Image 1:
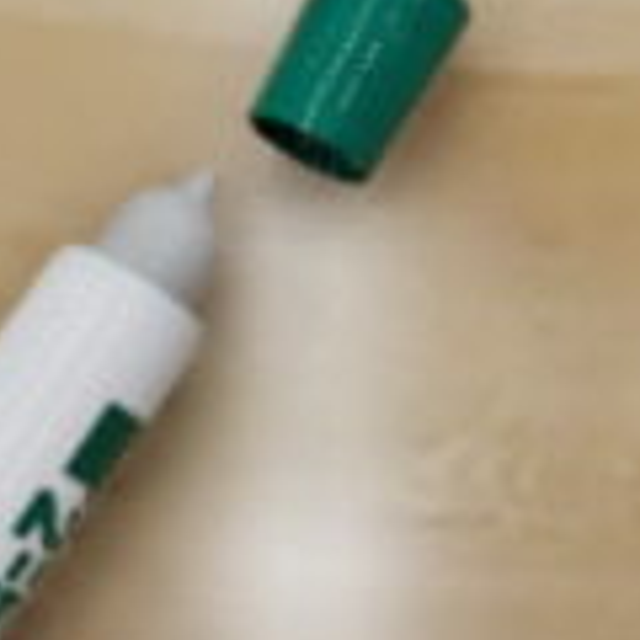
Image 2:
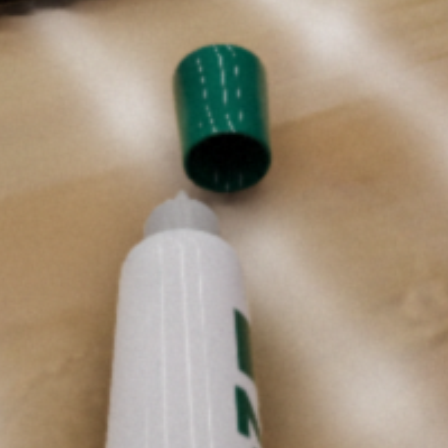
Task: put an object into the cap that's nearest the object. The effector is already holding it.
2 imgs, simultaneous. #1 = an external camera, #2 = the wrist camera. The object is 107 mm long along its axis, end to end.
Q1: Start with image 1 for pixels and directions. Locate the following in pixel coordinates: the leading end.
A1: [212, 170]
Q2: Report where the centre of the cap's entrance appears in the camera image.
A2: [306, 150]
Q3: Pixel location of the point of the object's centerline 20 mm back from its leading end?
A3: [110, 324]
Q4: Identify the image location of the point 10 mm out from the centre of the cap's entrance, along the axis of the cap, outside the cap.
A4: [260, 229]
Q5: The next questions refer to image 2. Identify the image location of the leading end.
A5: [182, 193]
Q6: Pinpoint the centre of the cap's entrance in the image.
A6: [227, 163]
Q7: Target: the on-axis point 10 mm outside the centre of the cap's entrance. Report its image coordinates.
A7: [232, 208]
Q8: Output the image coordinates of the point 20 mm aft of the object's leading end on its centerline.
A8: [183, 294]
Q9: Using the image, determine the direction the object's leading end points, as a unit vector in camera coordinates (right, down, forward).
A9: [-0.03, -0.65, 0.76]
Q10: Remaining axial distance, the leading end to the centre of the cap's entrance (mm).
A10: 7 mm
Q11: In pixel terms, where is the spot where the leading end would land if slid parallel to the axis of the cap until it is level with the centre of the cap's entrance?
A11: [181, 163]
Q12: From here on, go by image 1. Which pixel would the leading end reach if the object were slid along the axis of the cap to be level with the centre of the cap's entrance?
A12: [244, 118]
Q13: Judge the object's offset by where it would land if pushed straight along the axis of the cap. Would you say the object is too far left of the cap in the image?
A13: Yes
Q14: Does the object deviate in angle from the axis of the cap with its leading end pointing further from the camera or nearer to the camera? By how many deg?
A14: Further, 4°
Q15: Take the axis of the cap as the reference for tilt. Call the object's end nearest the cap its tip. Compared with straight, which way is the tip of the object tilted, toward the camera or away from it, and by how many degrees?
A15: Away from the camera, 4°
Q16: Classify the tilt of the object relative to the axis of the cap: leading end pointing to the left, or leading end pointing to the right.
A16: Right
